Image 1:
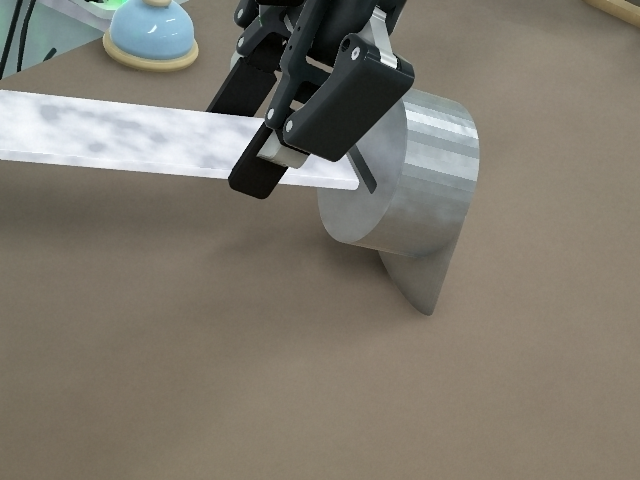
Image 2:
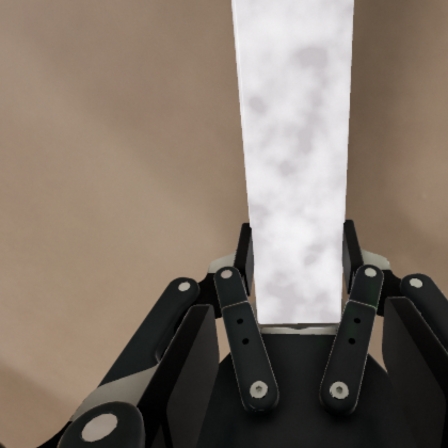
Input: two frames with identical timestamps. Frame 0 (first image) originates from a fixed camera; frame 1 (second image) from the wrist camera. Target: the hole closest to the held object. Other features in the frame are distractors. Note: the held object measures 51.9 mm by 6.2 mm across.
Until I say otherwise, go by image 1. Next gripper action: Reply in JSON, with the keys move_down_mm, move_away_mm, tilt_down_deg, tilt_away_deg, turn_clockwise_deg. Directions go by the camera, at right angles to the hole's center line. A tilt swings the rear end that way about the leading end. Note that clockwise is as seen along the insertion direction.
{"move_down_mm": -0.2, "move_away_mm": 0.1, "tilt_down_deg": -8, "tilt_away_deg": -5, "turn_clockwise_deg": 0}
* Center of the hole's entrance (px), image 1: (358, 160)
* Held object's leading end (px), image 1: (344, 157)
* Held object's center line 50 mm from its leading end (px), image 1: (251, 147)
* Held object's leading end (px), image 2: (299, 321)
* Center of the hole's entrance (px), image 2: (299, 330)
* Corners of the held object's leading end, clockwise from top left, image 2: (258, 319), (339, 317), (340, 323), (257, 325)
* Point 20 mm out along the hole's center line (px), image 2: (298, 308)
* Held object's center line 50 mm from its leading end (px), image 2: (297, 250)
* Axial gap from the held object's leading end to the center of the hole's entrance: 8.5 mm
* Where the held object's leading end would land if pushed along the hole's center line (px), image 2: (299, 330)
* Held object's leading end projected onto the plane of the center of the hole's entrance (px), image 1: (358, 160)

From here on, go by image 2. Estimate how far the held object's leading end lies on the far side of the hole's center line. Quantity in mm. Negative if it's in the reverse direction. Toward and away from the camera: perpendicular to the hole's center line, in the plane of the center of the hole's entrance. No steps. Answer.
+0.1

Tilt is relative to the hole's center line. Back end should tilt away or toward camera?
toward

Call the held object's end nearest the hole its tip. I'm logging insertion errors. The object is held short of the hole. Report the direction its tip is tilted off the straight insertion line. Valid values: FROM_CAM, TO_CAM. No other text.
TO_CAM

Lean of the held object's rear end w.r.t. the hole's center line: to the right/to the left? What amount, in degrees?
Right, 1 deg
